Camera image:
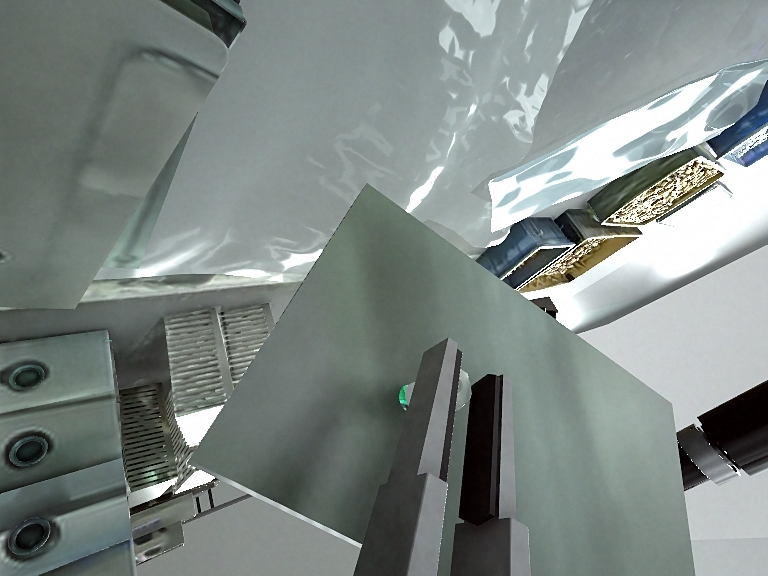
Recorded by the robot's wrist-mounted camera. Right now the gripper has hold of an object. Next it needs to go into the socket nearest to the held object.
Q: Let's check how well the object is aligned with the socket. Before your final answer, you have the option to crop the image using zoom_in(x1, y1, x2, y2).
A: zoom_in(370, 350, 470, 450)
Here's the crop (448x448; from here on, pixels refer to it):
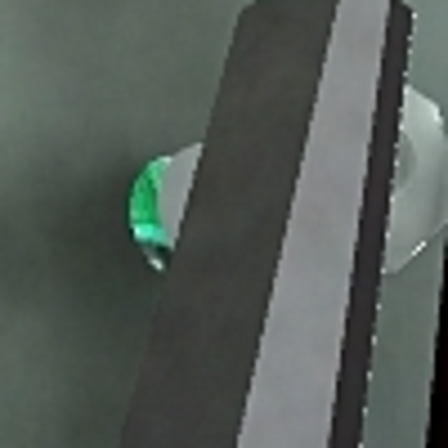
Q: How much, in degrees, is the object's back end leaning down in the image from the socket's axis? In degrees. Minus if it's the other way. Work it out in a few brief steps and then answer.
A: Leading end at (203, 209)
10 mm back along its center line: (271, 190)
If it were straight, that would be at (267, 184)
The difference has a component of 6.5 px down in the image
At about 12.26 px/mm, that's 6.5 / 12.26 = 0.5 mm
Its back end leans asin(0.5 / 10) = 3° that way, so its leading end points up in the image
Answer: 3
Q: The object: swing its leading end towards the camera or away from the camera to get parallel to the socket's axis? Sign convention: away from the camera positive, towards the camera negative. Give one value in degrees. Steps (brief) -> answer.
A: If it were straight, the object would be seen about 35° from end-on
It's seen about 37° from end-on
Its back end leans 37 - 35 = 2° away from the camera, so its leading end points towards the camera
Answer: 2
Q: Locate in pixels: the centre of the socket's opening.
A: (184, 217)
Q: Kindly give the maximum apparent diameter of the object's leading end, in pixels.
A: 128
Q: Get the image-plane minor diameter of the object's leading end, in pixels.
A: 98
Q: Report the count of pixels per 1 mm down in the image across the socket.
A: 11.5
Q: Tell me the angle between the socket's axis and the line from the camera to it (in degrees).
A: 35
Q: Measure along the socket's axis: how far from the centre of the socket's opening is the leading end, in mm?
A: 3.4 mm
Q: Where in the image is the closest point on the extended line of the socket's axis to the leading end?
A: (204, 210)
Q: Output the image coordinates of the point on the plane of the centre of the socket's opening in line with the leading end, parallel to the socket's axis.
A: (183, 216)
